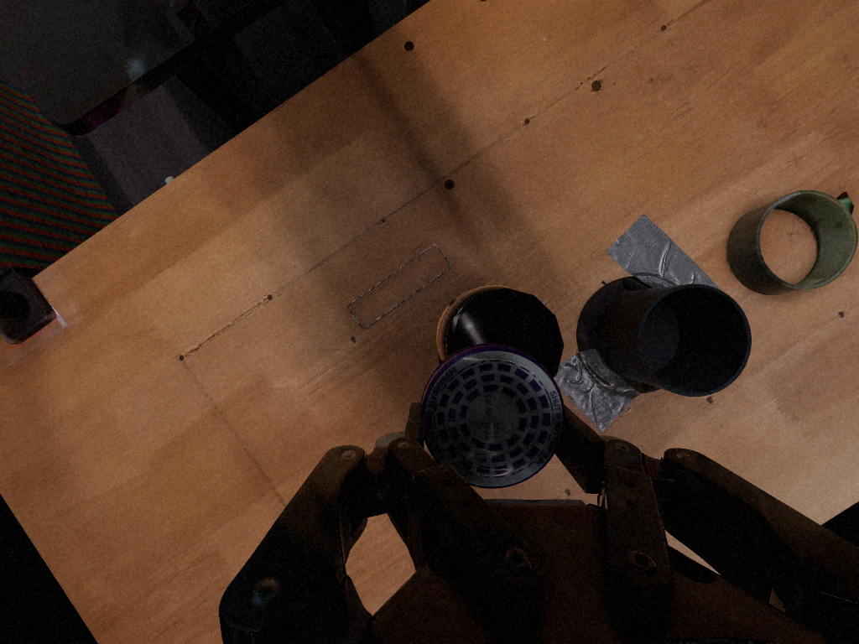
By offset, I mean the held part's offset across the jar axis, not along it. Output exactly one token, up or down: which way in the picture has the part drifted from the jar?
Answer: down
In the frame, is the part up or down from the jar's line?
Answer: It's down from the line in the frame.
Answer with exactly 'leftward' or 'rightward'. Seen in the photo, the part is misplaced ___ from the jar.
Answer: leftward
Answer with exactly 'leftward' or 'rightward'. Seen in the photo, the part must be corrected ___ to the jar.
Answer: rightward
